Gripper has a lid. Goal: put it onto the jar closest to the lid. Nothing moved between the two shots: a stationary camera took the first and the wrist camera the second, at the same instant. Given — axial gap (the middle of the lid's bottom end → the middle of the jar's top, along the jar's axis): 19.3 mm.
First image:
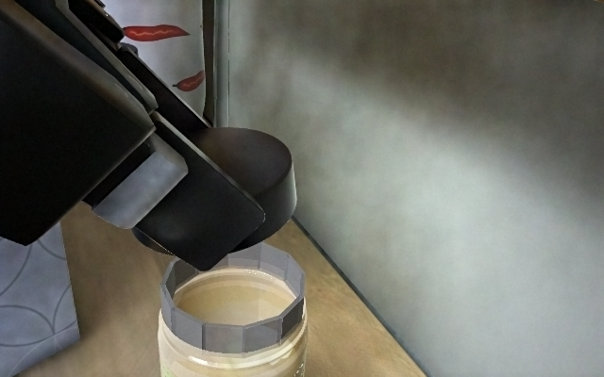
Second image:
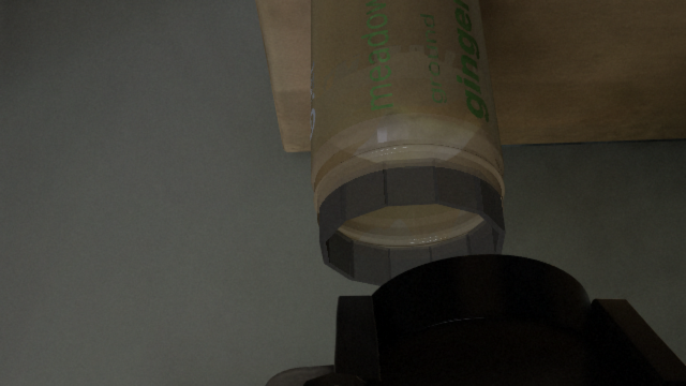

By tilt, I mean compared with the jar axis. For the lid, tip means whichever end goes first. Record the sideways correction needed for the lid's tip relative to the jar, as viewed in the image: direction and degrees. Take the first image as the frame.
Left, 8°

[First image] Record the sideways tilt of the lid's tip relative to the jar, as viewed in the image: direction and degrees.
Right, 8°

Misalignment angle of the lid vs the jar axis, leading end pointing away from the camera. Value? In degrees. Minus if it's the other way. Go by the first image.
3

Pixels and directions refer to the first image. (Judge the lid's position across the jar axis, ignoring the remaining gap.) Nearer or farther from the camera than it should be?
farther

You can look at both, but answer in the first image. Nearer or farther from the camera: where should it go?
nearer
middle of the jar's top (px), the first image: [235, 278]
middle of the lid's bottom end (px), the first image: [214, 204]
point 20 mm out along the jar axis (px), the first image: [236, 221]
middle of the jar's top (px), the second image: [412, 248]
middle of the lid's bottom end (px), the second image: [473, 321]
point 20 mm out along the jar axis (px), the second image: [417, 330]
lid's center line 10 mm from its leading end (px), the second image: [478, 362]
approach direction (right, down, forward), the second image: [-0.02, -0.85, 0.53]
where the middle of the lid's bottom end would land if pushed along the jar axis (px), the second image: [465, 241]
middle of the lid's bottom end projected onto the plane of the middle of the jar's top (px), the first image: [214, 258]

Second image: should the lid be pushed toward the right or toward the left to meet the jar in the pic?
toward the left

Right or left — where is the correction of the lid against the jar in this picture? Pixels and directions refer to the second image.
Left
